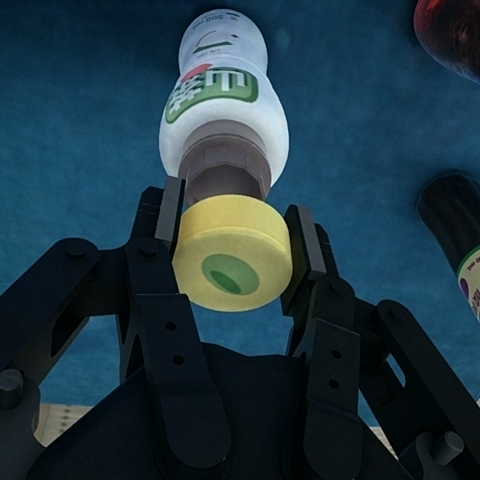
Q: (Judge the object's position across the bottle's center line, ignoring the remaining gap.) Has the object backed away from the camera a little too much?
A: No
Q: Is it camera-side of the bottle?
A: Yes.
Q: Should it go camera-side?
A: No.
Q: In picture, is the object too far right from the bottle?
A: Yes
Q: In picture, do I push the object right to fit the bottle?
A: No
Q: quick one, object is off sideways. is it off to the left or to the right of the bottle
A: to the right
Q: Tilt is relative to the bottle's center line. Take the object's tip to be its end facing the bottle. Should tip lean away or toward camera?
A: away
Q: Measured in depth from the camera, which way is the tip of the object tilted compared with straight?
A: Toward the camera
